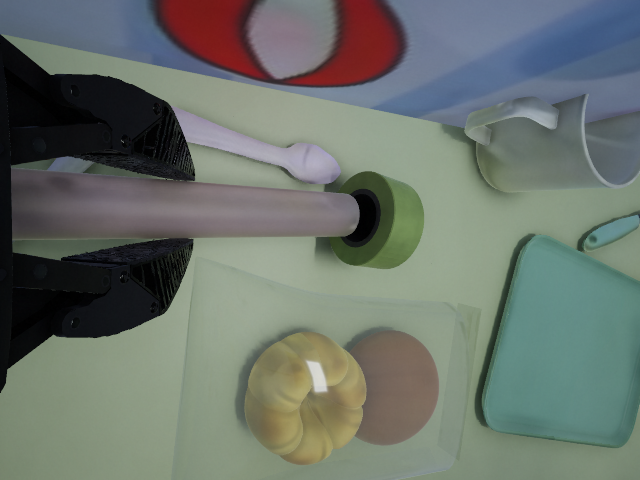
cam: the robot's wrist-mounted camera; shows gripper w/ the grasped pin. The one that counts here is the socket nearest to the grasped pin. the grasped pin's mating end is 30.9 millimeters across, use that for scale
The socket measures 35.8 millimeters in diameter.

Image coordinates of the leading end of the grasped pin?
(346, 215)

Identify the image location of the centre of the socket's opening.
(357, 217)

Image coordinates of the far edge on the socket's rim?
(342, 214)

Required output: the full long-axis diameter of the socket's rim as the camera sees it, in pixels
49

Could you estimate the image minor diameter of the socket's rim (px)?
34

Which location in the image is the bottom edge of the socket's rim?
(351, 242)

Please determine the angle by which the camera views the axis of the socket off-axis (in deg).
47.5

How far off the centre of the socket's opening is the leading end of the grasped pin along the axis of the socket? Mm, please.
8 mm

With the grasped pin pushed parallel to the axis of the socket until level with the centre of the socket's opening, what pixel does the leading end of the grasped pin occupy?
(355, 217)

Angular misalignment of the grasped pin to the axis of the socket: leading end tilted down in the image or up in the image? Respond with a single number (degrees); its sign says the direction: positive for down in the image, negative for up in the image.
-8.8

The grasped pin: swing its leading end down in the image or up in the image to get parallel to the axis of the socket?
down
